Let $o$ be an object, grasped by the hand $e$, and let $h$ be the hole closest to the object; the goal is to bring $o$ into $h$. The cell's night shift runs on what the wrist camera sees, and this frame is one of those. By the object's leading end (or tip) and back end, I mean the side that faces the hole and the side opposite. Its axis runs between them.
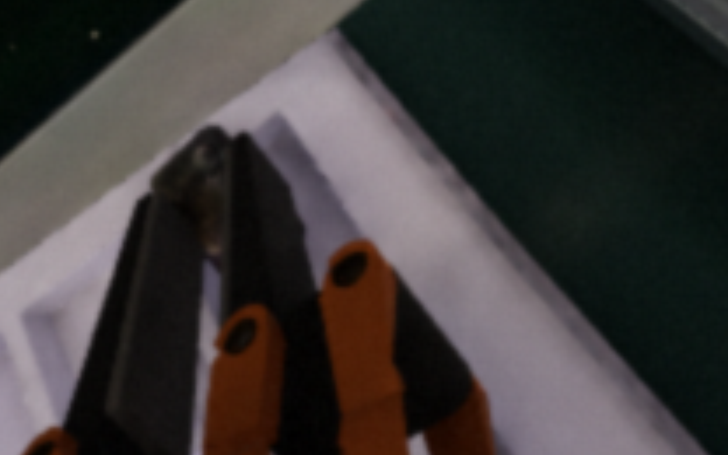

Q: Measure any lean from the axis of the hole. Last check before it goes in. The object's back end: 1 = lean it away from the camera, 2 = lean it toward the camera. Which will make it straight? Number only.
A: 1
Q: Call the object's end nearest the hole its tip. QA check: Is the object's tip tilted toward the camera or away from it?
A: The tip is tilted 13° away from the camera.
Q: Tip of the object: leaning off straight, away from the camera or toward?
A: Away
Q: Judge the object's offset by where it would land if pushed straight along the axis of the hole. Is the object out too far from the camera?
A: Yes
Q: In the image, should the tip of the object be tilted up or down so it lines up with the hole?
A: down
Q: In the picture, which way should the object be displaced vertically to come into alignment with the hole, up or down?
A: Down
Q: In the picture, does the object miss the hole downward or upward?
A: It misses upward in the picture.
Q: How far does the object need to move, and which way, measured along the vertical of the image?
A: 7 mm toward the bottom
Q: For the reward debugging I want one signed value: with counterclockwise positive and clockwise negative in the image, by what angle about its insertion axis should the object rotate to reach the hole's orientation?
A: -4°
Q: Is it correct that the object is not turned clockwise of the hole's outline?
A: Yes
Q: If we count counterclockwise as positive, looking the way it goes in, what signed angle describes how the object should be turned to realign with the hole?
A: -4°
